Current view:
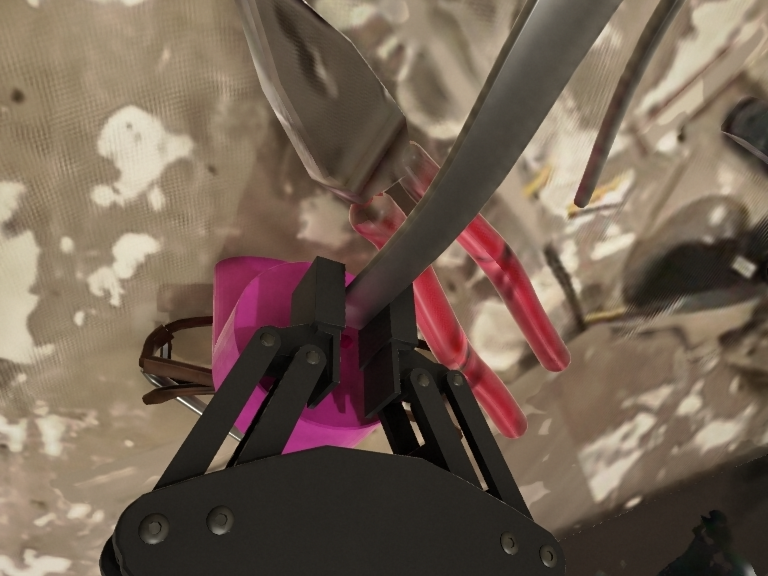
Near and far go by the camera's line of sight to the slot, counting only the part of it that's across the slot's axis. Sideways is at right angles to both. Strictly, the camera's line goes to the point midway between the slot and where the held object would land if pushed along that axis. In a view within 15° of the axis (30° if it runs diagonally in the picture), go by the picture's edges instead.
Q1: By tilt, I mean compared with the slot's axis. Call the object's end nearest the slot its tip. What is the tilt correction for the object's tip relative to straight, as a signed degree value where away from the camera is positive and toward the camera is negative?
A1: -7°
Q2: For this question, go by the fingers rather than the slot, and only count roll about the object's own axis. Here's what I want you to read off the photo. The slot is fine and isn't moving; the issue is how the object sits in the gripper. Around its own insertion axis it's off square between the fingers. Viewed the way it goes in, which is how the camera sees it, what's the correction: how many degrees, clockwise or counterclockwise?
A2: 4 degrees counterclockwise
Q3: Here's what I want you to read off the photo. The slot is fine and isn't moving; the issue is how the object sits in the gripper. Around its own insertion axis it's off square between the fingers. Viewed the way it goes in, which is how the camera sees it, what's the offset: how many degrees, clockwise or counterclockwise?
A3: 4 degrees clockwise
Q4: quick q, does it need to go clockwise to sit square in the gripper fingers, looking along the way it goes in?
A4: no
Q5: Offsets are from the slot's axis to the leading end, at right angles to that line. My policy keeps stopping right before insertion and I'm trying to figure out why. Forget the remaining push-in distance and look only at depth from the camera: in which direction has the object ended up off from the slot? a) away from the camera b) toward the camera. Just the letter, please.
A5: b
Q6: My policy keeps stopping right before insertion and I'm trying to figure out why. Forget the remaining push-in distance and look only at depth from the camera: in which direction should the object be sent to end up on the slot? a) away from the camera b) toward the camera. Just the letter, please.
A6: a
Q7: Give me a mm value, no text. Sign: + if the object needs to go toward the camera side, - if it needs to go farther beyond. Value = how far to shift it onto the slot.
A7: -3
